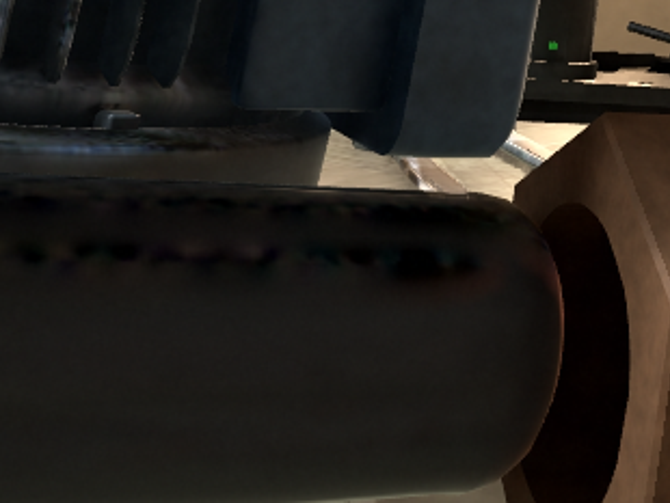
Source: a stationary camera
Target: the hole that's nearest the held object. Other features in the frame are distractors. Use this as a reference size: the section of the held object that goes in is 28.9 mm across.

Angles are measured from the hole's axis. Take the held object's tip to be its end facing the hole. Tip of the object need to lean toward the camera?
Yes

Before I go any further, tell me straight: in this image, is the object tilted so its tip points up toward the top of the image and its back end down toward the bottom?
No

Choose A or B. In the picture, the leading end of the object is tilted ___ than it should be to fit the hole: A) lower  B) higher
A

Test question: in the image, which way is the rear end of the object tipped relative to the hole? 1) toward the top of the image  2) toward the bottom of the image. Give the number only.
1

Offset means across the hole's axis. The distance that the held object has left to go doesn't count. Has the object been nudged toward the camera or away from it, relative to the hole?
Away from it

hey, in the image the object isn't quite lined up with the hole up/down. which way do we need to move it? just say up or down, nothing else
down

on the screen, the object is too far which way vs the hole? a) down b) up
b
